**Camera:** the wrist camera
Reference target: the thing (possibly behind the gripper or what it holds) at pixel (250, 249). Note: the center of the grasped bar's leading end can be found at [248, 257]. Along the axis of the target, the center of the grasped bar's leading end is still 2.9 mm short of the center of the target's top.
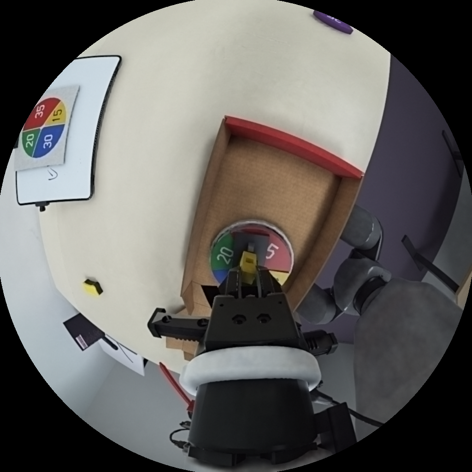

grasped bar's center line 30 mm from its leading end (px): [247, 272]
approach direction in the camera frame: [0.12, -0.35, 0.93]
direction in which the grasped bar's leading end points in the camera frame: [0.09, -0.35, 0.93]
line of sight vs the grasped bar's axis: 28 deg
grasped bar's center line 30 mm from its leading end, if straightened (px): [246, 272]
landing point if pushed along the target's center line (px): [248, 256]

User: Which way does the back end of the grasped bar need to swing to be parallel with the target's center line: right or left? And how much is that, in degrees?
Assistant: left, 2 deg

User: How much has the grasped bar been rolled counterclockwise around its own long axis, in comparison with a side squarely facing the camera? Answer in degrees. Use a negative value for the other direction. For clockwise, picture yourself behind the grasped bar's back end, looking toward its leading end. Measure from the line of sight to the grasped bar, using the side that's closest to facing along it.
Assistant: -15

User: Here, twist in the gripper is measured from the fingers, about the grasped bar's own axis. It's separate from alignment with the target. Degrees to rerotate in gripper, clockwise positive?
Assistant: -19°

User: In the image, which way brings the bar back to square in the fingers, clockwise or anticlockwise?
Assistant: anticlockwise

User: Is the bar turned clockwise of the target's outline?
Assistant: Yes.

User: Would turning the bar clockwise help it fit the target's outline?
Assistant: No.

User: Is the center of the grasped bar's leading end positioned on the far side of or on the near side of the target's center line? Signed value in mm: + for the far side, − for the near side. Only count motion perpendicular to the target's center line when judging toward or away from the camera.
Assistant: 9

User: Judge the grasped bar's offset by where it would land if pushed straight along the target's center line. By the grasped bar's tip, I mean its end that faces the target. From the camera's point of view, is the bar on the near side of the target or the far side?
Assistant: The far side.
